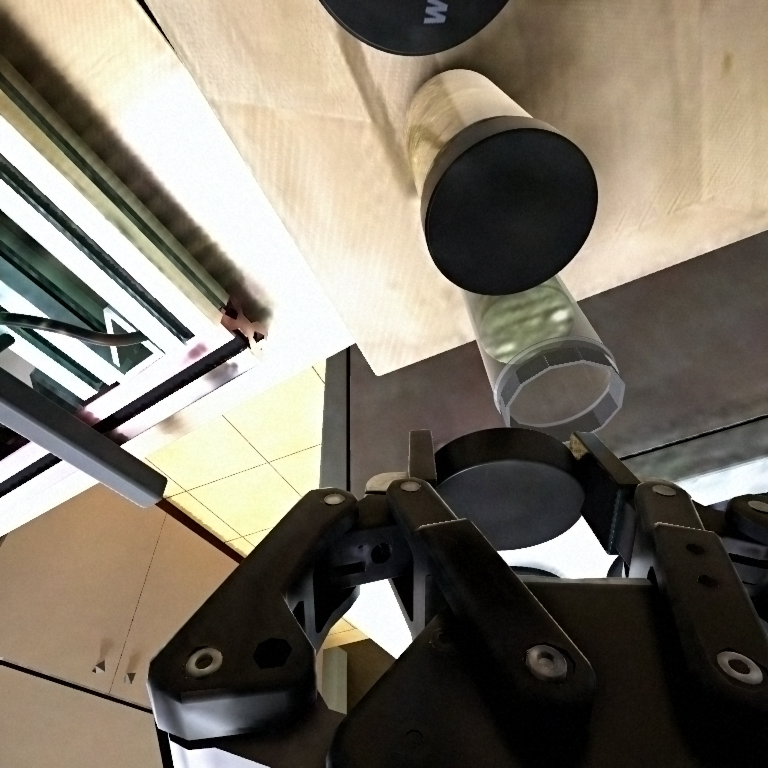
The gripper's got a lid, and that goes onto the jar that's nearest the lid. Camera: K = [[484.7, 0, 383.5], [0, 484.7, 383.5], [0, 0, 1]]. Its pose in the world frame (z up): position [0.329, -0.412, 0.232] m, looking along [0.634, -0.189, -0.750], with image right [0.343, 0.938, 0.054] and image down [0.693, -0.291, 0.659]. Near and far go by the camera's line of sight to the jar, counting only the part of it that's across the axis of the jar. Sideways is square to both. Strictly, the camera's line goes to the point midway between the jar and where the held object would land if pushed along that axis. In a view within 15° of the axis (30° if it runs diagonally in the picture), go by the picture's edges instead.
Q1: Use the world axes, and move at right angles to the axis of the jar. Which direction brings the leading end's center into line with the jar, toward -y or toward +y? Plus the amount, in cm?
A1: +y, 3.02 cm

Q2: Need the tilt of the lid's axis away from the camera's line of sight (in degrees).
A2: 54 deg

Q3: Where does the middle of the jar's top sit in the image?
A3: (564, 406)

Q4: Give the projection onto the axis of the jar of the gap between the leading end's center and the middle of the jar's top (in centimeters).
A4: 2.70 cm

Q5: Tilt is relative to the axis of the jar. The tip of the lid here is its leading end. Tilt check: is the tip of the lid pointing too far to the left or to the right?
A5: right

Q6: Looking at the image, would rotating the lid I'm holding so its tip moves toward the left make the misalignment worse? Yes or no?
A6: No

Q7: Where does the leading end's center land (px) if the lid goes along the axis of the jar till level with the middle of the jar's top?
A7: (481, 420)

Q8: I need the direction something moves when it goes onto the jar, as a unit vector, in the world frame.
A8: [0.00, 0.00, -1.00]

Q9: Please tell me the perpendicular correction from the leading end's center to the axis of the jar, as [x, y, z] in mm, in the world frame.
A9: [5.0, 30.2, 0.0]

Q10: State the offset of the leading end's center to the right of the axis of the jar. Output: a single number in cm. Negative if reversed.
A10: -2.97

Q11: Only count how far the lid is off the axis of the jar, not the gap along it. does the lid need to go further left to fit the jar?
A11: no

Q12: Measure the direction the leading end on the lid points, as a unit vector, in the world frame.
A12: [0.02, 0.09, -1.00]

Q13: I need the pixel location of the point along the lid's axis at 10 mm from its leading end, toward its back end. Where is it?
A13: (502, 503)

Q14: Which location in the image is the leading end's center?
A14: (498, 478)

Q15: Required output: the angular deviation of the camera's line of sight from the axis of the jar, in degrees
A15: 49 deg

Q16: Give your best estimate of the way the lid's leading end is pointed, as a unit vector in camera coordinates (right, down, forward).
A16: [0.04, -0.67, 0.74]

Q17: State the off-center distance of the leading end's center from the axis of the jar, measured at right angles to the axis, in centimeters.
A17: 3.06 cm

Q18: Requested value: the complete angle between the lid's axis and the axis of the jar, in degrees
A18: 5 deg
